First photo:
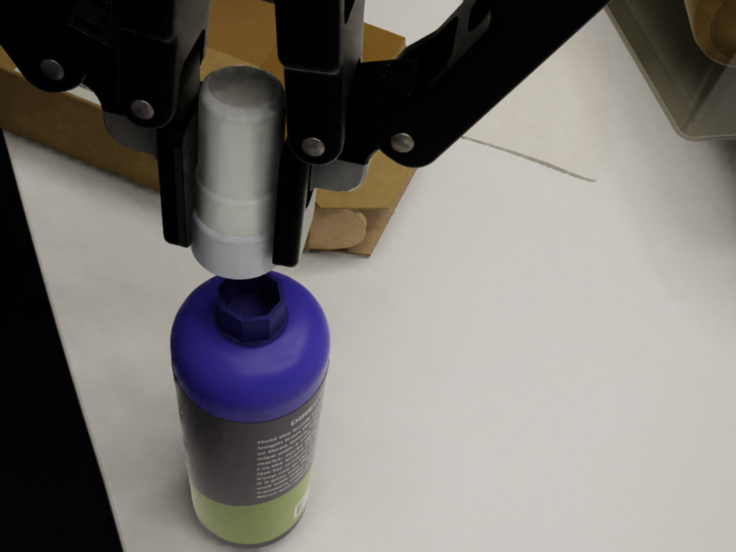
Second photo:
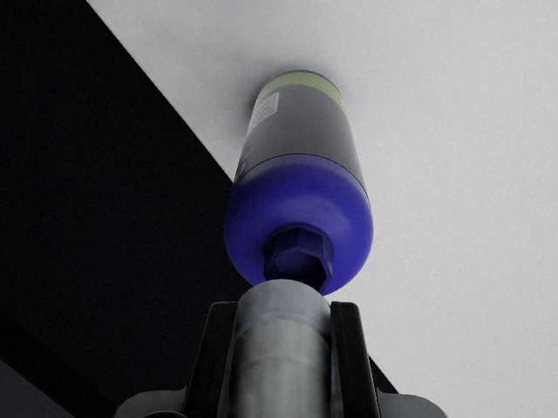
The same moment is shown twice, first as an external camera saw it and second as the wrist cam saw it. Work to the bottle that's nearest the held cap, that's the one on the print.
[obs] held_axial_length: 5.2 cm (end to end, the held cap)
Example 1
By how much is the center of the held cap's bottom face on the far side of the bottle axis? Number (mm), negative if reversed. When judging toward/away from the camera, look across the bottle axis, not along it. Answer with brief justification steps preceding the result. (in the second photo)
The second photo: leading end at (282, 320), bottle at (297, 275)
The first photo: leading end at (238, 244), bottle at (251, 293)
Let g be the gap along the axis, d the offset away from the second photo's camera, and s the offset to the right in the second photo
s ≈ -3.7 mm
In the second photo it looks 11.5 mm out along the axis: 0.58 g + 0.82 d + 0.02 s = 11.5
In the first photo it looks 13.0 mm out along the axis: 0.58 g - 0.79 d - 0.22 s = 13.0
Solving: g = 20.5 mm, d = -0.4 mm
So: -0.4

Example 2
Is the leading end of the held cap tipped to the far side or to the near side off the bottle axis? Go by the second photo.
Far side
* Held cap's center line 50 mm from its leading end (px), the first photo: (243, 91)
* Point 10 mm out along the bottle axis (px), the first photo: (251, 272)
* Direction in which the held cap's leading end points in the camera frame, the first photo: [-0.14, 0.65, 0.75]
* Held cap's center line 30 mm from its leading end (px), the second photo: (279, 410)
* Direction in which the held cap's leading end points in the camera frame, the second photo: [0.03, -0.40, 0.92]
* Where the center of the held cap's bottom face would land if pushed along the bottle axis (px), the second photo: (284, 273)
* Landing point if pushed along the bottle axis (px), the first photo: (239, 289)
